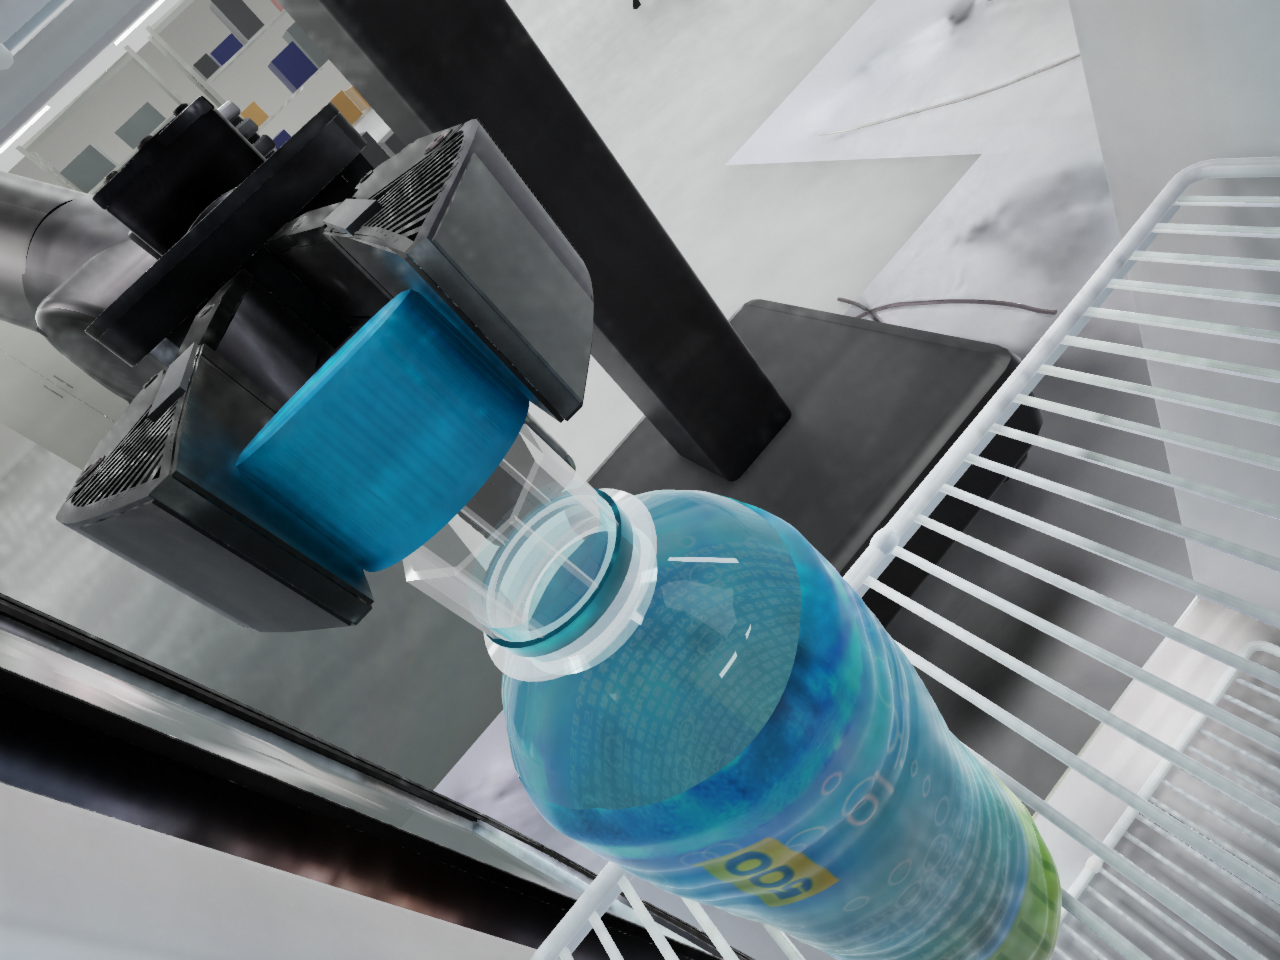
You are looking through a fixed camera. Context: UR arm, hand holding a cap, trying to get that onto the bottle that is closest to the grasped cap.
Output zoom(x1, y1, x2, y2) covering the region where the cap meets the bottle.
zoom(310, 370, 670, 730)
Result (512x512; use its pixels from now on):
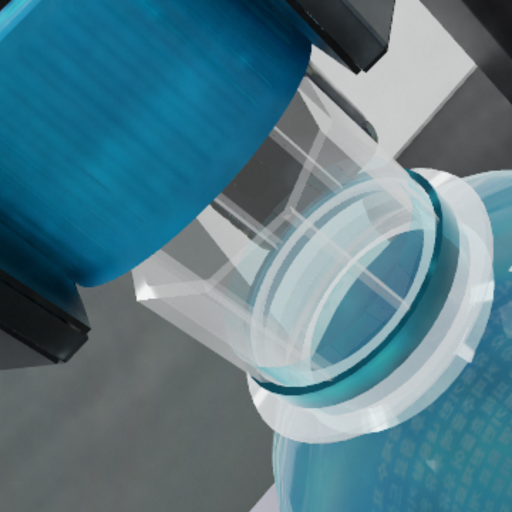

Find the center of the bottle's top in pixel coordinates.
x=224, y=183

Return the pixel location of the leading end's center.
x=193, y=152

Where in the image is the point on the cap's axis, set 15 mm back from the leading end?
x=67, y=43

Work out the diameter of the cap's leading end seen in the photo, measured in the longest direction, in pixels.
341

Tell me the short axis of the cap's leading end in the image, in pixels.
83

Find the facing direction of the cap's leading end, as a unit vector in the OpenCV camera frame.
[0.63, 0.65, 0.42]

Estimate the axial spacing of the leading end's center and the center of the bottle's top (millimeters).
2.8

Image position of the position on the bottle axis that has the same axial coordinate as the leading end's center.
x=203, y=166

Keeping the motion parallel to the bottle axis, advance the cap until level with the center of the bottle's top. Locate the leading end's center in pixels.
x=214, y=169

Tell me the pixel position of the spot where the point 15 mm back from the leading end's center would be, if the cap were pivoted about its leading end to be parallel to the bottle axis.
x=68, y=51

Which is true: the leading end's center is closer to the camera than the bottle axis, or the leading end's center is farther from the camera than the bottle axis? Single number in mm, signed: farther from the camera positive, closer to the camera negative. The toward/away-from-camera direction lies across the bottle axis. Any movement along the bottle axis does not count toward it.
+3.5

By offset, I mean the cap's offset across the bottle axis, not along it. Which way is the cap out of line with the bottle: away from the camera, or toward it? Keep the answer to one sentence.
It is out of line away from the camera.

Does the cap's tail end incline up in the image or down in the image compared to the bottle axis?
Up

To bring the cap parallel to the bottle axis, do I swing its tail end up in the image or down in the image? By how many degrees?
2.0 degrees down

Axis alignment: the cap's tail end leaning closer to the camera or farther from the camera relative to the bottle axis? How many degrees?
11.0 degrees farther

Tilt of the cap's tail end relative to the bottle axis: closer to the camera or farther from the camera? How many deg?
11.0 degrees farther
